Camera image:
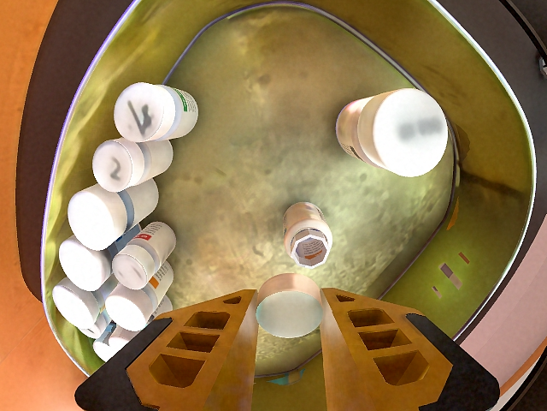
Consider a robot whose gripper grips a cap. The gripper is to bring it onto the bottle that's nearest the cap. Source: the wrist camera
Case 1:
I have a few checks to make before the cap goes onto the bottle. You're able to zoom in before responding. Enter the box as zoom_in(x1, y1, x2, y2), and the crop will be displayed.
zoom_in(220, 230, 350, 360)
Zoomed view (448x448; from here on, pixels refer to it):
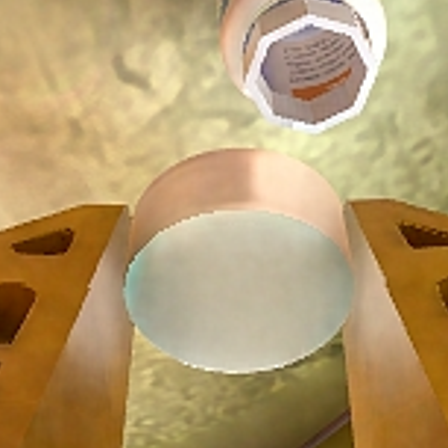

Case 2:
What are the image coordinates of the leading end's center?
[238, 232]

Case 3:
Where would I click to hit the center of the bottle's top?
[313, 77]

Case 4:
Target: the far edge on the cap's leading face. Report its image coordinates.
[252, 307]

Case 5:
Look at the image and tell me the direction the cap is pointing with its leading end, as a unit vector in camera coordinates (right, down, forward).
[0.04, -0.34, 0.94]

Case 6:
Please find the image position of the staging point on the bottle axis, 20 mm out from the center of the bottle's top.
[331, 156]

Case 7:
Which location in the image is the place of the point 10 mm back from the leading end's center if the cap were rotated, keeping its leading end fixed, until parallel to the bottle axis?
[242, 291]

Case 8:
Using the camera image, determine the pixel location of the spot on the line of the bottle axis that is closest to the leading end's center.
[342, 203]

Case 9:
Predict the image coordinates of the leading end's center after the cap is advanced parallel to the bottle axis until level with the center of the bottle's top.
[230, 101]

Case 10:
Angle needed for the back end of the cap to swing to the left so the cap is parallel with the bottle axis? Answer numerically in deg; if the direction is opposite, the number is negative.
-2

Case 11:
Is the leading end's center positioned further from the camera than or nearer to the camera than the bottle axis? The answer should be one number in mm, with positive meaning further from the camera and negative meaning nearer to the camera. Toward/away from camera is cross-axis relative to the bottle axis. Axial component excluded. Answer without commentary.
2

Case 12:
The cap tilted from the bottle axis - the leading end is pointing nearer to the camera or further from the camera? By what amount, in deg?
Nearer, 2°
